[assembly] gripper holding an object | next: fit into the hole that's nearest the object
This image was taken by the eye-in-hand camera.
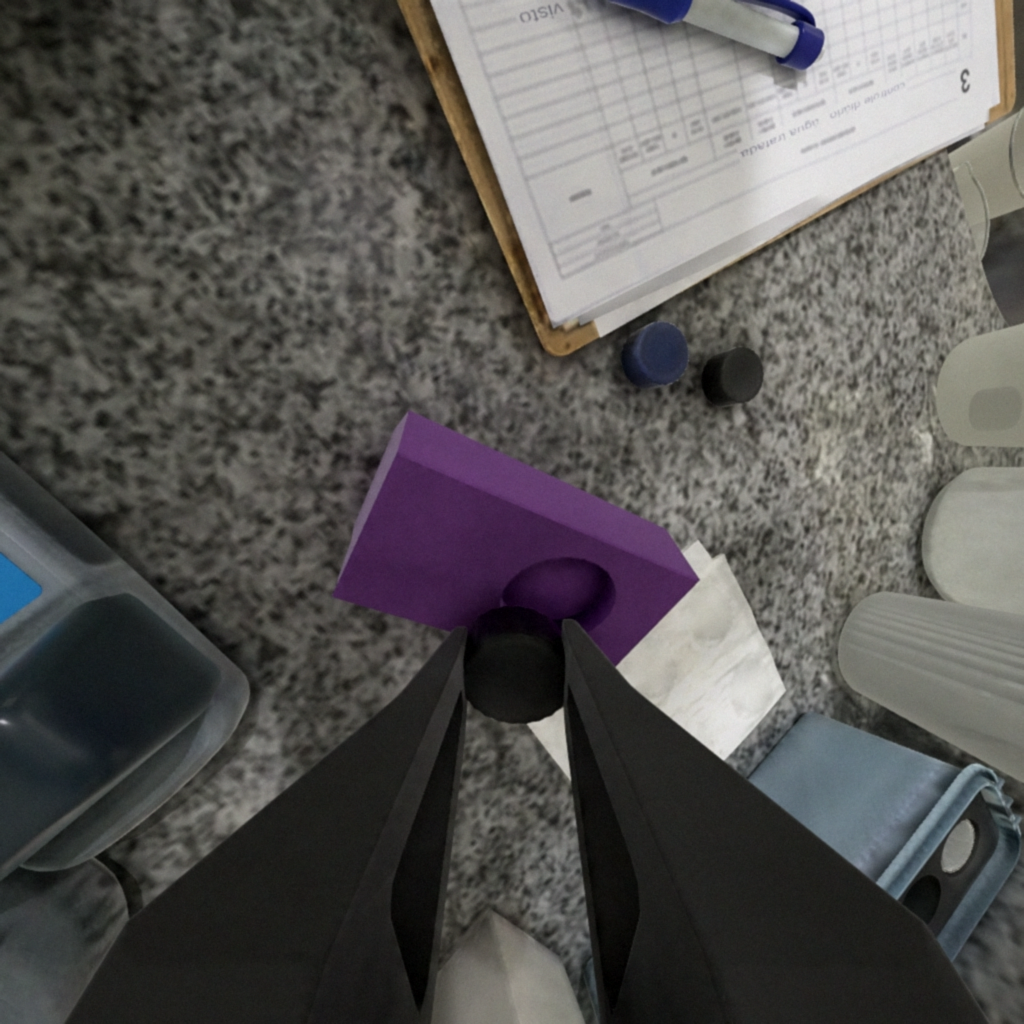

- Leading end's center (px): [514, 647]
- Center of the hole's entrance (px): [558, 601]
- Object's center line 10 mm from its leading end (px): [514, 674]
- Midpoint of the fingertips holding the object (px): [514, 643]
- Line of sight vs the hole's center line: 46 deg
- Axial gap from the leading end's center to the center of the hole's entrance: 7.7 mm
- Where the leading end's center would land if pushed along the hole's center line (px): [511, 625]
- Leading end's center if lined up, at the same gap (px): [564, 623]

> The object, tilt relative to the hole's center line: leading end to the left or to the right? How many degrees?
Right, 3 deg

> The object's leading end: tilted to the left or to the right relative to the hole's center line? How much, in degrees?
Right, 3 deg

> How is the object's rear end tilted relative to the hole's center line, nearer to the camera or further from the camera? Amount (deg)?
Nearer, 14 deg

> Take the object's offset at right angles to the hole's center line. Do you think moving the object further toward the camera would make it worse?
No

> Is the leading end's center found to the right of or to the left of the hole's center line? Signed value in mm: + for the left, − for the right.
+13.7

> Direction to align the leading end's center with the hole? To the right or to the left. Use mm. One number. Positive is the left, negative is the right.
-13.7
